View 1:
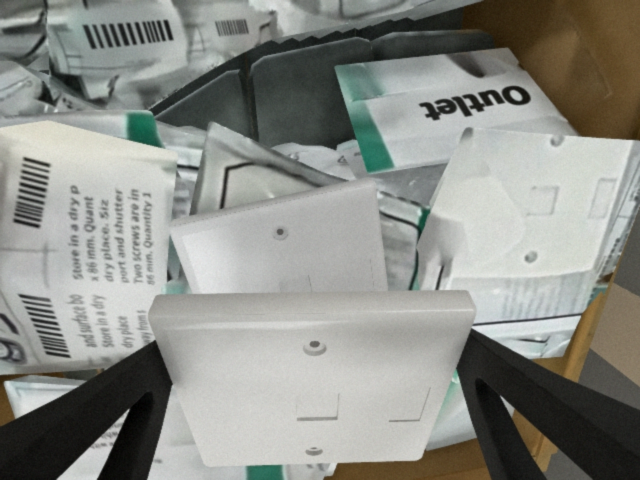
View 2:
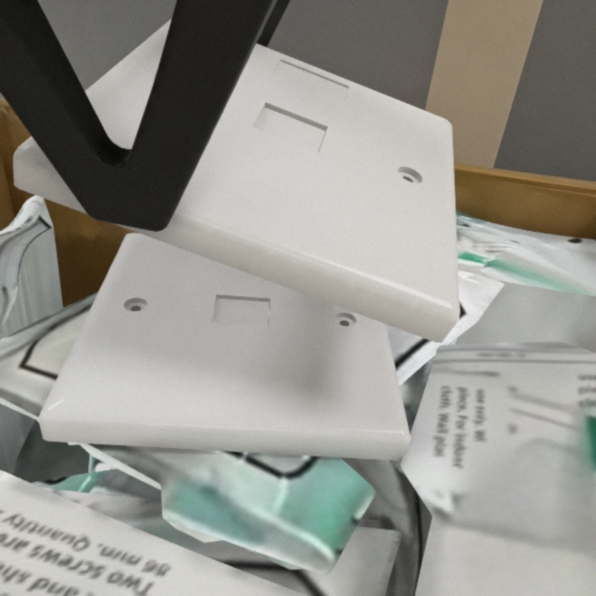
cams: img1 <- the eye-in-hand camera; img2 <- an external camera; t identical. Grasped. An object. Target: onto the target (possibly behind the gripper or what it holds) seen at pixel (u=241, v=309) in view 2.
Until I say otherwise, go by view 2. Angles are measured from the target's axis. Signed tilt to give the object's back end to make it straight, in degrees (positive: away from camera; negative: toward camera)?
+10°
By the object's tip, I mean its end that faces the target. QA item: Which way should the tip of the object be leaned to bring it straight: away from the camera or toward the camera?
The tip should be leaned 10° toward the camera.
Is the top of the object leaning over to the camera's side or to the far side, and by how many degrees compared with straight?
To the camera's side, 10 degrees.
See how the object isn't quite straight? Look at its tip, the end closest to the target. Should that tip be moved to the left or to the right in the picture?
Right
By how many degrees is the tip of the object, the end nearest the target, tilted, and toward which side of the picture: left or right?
12° to the left
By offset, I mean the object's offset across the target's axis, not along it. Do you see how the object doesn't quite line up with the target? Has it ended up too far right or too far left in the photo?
It's ended up too far right.
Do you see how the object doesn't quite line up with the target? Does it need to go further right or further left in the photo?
It needs to go further left.
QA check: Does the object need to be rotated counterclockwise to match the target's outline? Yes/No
Yes
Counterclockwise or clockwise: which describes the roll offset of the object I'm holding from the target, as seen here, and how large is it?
Clockwise, 10°.
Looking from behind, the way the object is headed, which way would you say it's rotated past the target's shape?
Clockwise.
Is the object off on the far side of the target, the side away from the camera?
No
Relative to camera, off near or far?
Near
